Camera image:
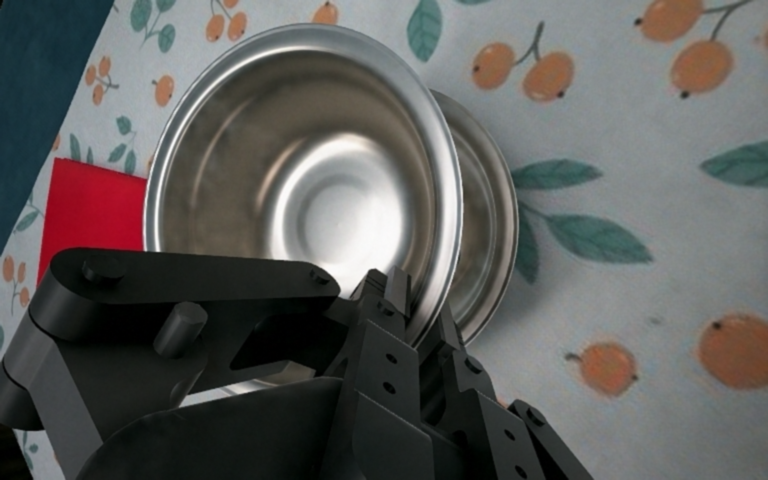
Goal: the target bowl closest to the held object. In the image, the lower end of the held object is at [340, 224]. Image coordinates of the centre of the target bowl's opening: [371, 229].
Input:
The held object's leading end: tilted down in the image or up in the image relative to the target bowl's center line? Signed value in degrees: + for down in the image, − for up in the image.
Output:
+0.8
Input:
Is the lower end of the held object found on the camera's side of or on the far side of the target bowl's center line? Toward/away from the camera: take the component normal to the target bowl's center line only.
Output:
far side
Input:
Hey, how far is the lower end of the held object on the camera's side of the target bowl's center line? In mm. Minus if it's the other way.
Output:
-6.3
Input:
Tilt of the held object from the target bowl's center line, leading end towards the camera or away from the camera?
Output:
away
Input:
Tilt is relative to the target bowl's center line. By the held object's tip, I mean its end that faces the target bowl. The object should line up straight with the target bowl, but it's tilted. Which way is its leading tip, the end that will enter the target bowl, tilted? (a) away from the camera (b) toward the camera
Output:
a
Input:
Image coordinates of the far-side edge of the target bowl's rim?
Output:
[276, 219]
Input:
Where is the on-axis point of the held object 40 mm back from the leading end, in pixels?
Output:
[282, 216]
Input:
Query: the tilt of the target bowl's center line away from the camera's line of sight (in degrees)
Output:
32.2°
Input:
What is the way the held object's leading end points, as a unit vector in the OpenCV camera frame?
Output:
[0.42, 0.04, 0.91]
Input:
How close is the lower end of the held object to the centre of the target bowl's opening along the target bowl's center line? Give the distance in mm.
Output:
16.1 mm
